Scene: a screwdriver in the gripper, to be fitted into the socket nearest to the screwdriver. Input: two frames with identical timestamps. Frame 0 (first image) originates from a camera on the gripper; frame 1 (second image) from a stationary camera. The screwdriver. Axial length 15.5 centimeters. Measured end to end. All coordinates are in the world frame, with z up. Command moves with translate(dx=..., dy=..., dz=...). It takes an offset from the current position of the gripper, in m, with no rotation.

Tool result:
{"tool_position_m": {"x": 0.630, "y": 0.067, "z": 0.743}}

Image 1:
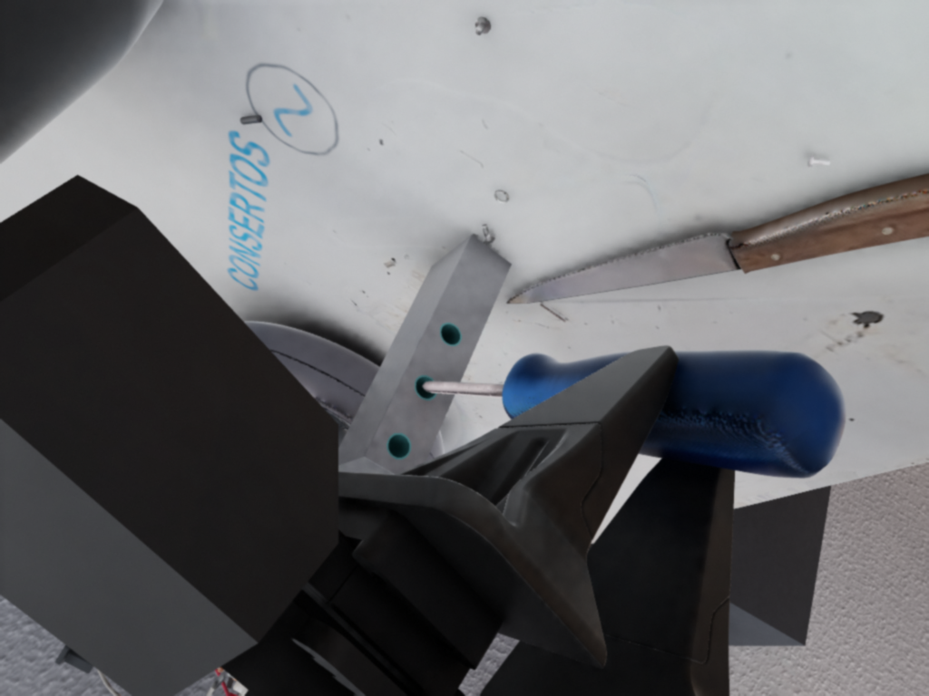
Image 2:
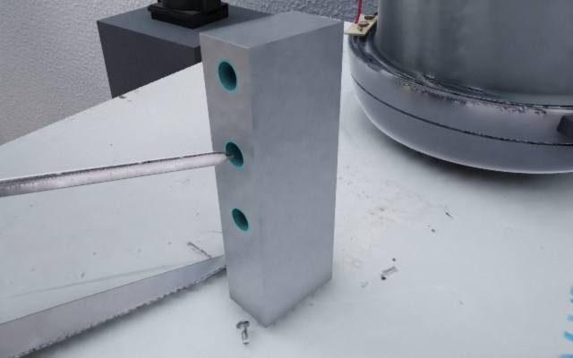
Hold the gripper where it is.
translate(dx=0.000, dy=0.000, dz=0.000)
